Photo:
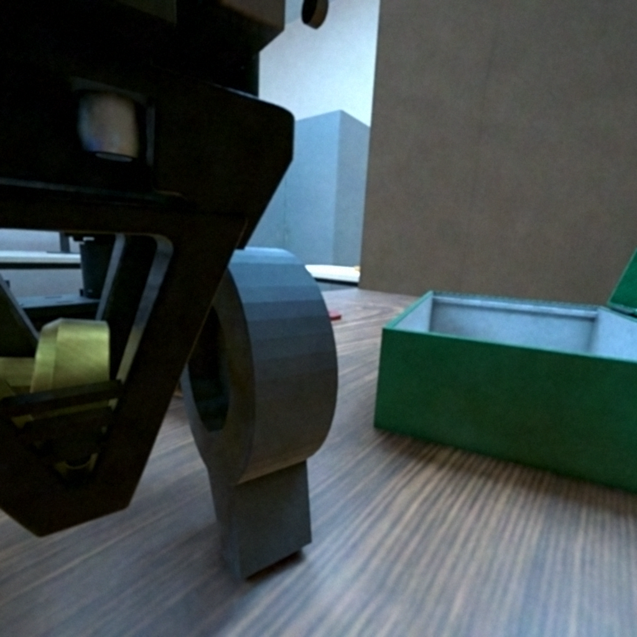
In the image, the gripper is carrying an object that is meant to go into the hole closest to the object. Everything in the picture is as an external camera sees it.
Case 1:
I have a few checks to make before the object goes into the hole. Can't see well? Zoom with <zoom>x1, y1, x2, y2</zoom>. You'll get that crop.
<zoom>0, 170, 390, 560</zoom>
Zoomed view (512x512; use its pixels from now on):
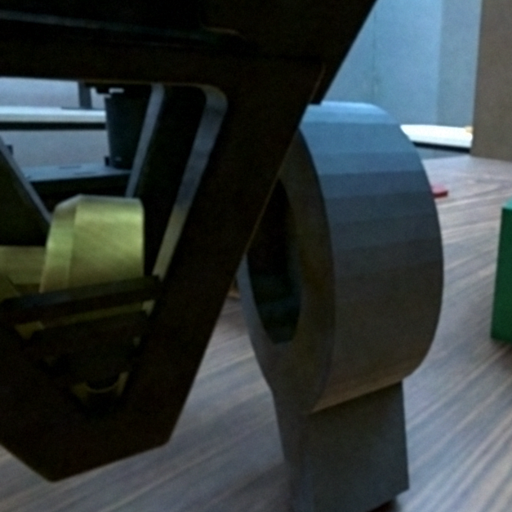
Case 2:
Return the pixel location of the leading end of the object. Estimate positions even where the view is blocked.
(130, 305)
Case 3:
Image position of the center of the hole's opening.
(268, 254)
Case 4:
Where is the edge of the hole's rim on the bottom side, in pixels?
(279, 348)
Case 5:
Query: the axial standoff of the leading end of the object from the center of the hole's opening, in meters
0.027
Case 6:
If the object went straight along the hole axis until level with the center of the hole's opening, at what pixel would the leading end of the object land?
(276, 280)
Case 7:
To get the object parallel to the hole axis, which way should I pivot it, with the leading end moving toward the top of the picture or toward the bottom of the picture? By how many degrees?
8.2° up
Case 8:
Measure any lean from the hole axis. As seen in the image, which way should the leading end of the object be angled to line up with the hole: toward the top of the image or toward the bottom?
top
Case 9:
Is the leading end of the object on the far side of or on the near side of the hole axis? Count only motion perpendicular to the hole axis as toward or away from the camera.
Near side
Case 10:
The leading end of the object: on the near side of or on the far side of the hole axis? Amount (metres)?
0.004 m to the near side
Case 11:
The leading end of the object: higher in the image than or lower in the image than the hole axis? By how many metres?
0.006 m lower
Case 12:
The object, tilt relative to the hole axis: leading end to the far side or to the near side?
Far side
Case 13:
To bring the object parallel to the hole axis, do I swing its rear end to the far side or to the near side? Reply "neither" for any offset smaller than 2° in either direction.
Far side
